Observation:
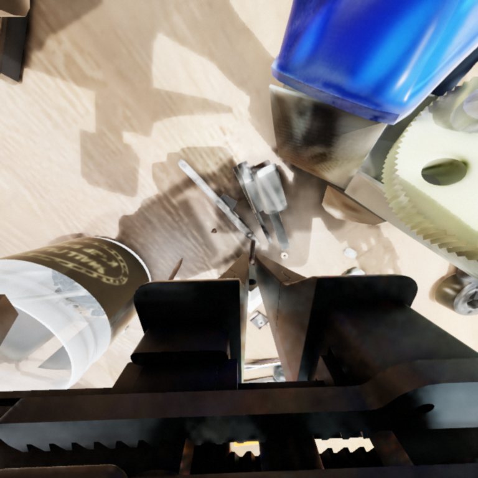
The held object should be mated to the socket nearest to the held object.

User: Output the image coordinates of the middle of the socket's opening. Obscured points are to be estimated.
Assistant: [250, 281]

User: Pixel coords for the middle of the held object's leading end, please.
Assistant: [250, 261]

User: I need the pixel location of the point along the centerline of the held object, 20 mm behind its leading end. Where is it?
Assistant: [253, 240]

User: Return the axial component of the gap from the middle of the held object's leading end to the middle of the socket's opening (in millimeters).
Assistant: 19.6 mm

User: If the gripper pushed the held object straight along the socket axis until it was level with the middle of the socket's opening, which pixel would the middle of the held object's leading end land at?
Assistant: [250, 283]

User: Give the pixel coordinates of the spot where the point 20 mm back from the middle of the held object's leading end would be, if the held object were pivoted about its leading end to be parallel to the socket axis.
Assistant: [250, 238]

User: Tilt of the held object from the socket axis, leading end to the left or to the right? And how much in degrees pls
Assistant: Left, 4°

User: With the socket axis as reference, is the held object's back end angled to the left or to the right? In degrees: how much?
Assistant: Right, 4°

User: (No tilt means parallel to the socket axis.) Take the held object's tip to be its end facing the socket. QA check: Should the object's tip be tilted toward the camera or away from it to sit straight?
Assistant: The tip should be tilted 14° toward the camera.

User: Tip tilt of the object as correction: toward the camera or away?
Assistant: As correction, the tip should be tilted 14° toward the camera.

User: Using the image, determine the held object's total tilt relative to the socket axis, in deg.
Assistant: 15°
